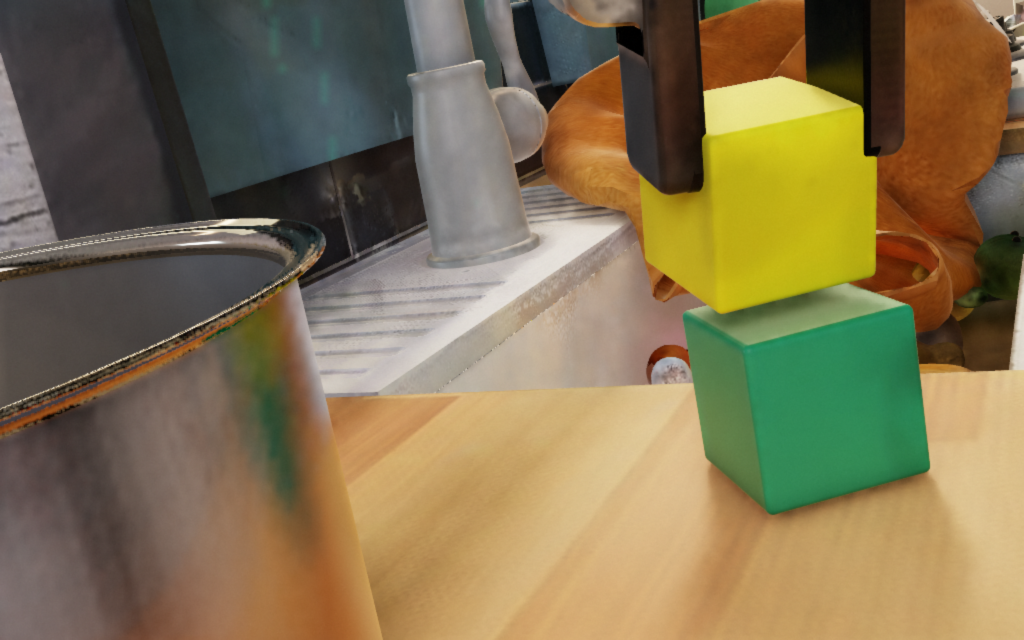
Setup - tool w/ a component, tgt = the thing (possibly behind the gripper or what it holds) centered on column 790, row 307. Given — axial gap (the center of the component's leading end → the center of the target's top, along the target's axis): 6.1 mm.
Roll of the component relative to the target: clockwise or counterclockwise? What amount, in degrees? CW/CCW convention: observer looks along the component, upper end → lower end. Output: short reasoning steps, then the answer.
Across its lower end, its midline runs from (678, 287) to (829, 251)
Matched to the target, that would run from (675, 285) to (832, 254)
So it's rolled about 5° counterclockwise
Final answer: Counterclockwise, 5°

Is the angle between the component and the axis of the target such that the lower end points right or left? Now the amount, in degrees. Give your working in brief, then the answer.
Lower end at (755, 269)
20 mm back along its center line: (751, 158)
If it were straight, that would be at (738, 155)
The difference has a component of 12.7 px right
At about 6.11 px/mm, that's 12.7 / 6.11 = 2.1 mm
Its upper end leans asin(2.1 / 20) = 6° that way, so its lower end points left
Final answer: Left, 6°

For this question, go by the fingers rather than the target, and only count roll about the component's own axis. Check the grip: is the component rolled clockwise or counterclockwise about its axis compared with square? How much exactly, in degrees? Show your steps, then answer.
Across its lower end, its midline runs from (678, 287) to (829, 251)
Square in the fingers, that would run from (674, 284) to (834, 255)
So it's rolled about 8° counterclockwise
Final answer: Counterclockwise, 8°

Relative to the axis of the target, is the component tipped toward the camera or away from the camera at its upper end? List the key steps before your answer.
If it were straight, the component would be seen about 76° from end-on
It's seen about 68° from end-on
Its upper end leans 76 - 68 = 8° toward the camera, so its lower end points away from the camera
Final answer: Toward

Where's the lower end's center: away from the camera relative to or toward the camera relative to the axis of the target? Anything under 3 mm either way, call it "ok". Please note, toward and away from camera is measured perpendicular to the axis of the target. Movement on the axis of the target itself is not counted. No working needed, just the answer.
Away
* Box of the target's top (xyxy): [680, 274, 913, 347]
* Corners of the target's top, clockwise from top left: (680, 310), (828, 274), (913, 304), (744, 347)
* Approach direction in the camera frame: [0.19, 0.95, 0.24]
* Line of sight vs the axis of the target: 74°
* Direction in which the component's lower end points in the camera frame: [0.12, 0.91, 0.40]
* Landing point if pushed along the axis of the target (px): (760, 302)
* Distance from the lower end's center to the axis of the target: 7.5 mm
